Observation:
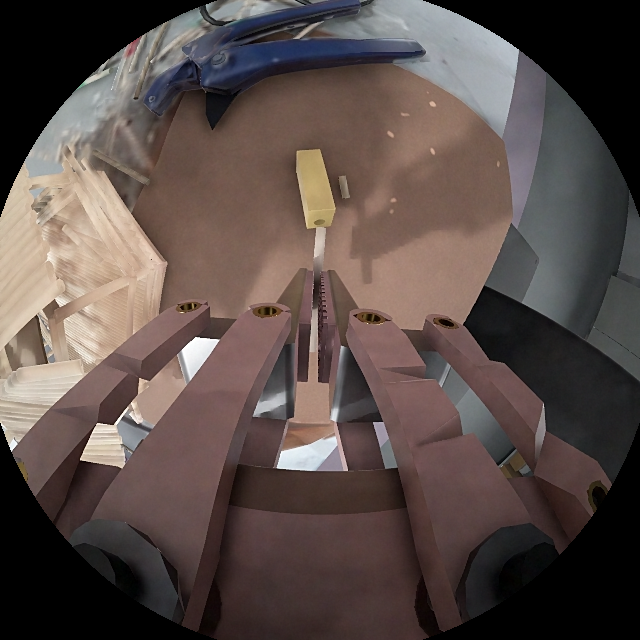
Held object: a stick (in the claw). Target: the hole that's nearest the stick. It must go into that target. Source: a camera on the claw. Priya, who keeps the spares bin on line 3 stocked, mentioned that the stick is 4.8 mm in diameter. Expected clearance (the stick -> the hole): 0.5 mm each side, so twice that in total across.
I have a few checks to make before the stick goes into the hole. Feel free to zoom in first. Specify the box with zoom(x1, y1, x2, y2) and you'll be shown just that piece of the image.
zoom(270, 200, 370, 300)
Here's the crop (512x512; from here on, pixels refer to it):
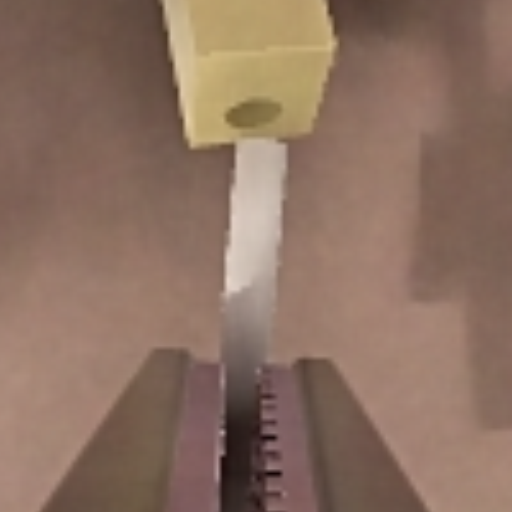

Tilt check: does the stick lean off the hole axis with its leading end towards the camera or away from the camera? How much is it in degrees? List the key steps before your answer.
If it were straight, the stick would be seen about 63° from end-on
It's seen about 75° from end-on
Its tail end leans 75 - 63 = 12° away from the camera, so its leading end points towards the camera
Answer: Towards, 12°

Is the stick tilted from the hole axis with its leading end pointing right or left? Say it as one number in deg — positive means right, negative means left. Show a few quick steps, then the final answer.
Leading end at x=261, y=144
30 mm back along its center line: x=237, y=448
If it were straight, that would be at x=319, y=437
The difference has a component of 84.8 px left
At about 10.73 px/mm, that's 84.8 / 10.73 = 7.9 mm
Its tail end leans asin(7.9 / 30) = 15° that way, so its leading end points right
Answer: 15

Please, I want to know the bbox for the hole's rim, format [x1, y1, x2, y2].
[224, 99, 282, 128]

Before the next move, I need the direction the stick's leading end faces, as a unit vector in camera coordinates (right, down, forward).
[0.08, -0.99, -0.14]

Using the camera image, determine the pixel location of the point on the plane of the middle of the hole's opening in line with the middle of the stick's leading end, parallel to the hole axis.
x=255, y=114

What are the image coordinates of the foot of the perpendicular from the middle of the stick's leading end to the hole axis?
x=259, y=144
